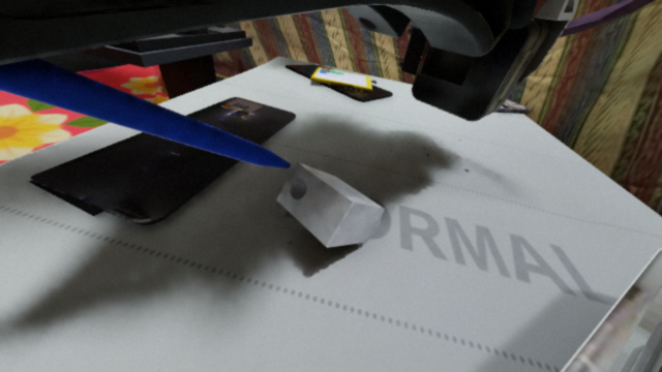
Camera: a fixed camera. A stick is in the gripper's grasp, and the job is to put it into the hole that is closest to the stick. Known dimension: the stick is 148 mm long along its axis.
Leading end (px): (289,166)
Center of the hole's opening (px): (298,189)
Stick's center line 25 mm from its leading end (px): (226,144)
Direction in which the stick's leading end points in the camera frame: [0.53, 0.16, 0.84]
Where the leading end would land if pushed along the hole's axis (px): (298,169)
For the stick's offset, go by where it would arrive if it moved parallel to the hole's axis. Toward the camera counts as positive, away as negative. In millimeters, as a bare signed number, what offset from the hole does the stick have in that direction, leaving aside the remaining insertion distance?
-2.5
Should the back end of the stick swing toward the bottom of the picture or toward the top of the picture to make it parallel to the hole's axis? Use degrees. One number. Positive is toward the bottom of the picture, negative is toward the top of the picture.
0
